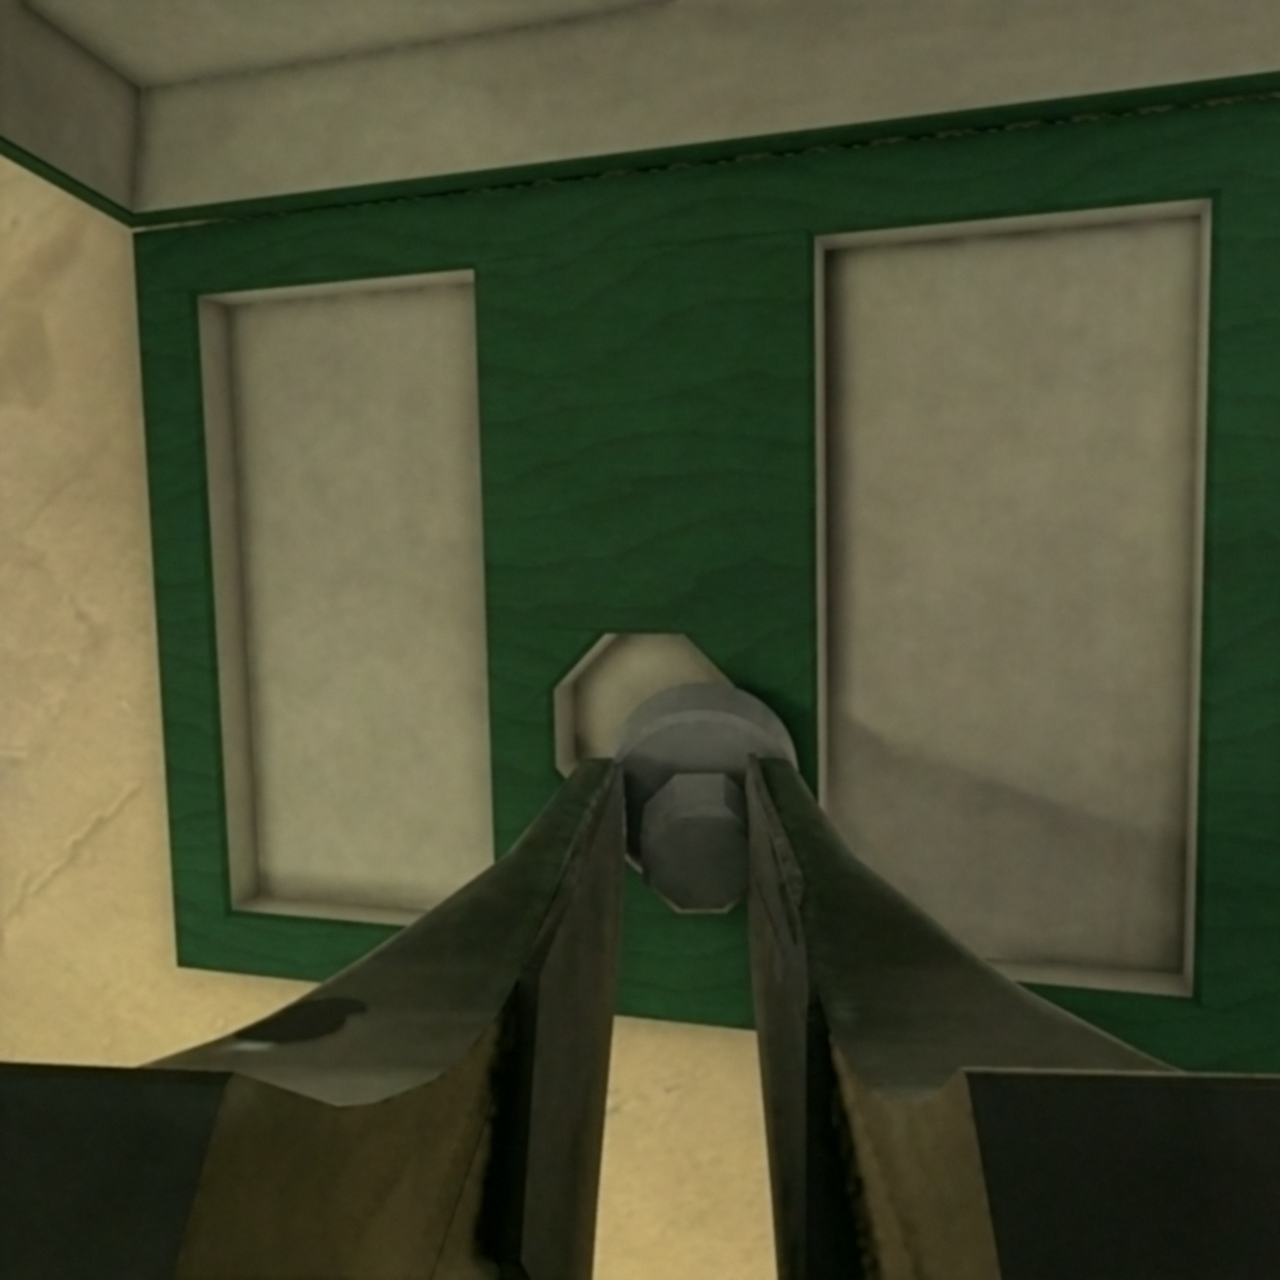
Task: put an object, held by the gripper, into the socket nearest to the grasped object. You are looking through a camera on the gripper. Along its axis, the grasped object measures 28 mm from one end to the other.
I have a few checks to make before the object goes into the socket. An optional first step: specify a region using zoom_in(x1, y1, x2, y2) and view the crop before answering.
zoom_in(460, 370, 1100, 1010)
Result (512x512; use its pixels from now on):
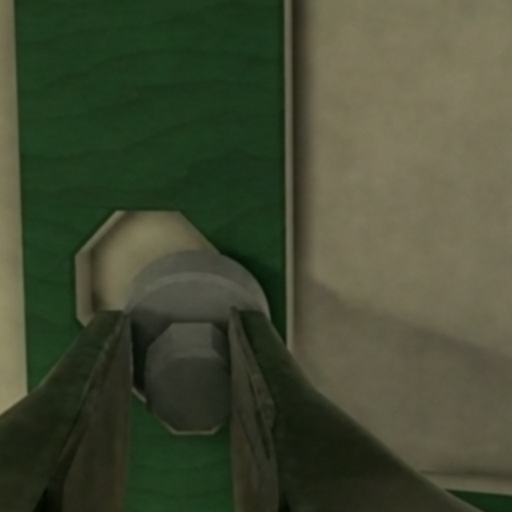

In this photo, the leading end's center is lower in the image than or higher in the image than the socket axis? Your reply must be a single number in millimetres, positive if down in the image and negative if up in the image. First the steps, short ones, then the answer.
Leading end at (193, 318), socket at (147, 290)
Gap along the axis ≈ 6.7 mm
Pushed straight in, it lands at (203, 310)
Its miss has a component of 17.3 px down in the image
Scale that way ≈ 5.39 px/mm
Offset = 17.3 / 5.39 = 3.2 mm
Answer: 3.2

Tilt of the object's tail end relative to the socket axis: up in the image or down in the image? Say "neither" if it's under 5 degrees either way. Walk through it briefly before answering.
Leading end at (193, 318)
20 mm back along its center line: (192, 370)
If it were straight, that would be at (161, 344)
The difference has a component of 25.1 px down in the image
At about 6.36 px/mm, that's 25.1 / 6.36 = 3.9 mm
Its tail end leans asin(3.9 / 20) = 11° that way, so its leading end points up in the image
Answer: Down

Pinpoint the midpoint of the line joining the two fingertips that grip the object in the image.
(191, 298)

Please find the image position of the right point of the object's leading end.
(268, 315)

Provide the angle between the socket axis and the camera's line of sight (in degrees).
20

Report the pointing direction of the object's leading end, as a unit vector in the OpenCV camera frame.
[0.06, -0.30, 0.95]

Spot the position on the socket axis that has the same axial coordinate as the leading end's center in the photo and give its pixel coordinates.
(136, 296)

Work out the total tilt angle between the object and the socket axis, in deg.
18
